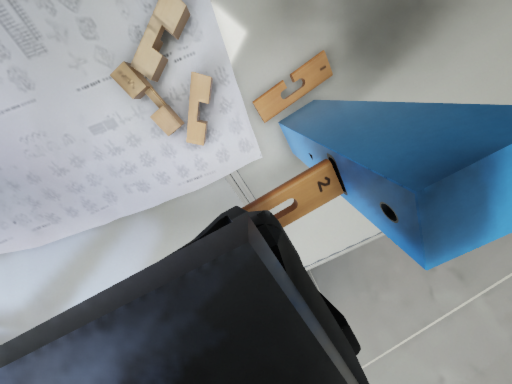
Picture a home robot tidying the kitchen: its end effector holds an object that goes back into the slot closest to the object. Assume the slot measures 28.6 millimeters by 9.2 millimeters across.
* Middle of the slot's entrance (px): (337, 175)
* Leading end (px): (334, 176)
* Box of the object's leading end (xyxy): [324, 158, 343, 193]
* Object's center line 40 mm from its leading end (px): (283, 205)
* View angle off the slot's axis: 74°
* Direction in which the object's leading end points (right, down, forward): [0.86, -0.51, -0.07]
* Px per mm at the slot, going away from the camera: 0.4
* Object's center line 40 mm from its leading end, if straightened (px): (282, 204)
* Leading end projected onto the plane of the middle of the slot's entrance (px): (337, 174)
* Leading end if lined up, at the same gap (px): (334, 176)

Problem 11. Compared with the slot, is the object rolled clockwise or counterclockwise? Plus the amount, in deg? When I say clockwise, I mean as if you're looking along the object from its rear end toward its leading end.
Counterclockwise, 8°

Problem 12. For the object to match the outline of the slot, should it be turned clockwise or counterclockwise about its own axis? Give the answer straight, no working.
Clockwise

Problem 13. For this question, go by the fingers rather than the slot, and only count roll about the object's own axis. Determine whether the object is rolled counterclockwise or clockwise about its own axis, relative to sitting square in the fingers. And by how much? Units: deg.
Counterclockwise, 1°

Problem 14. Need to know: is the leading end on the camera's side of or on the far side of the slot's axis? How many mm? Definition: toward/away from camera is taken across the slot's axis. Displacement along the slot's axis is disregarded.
Can't tell exactly from this view: somewhere between 2.0 mm to the camera's side and 8.0 mm to the far side. I'd look again from closer, or from another side.

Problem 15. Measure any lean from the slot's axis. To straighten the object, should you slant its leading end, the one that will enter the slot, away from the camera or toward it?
toward
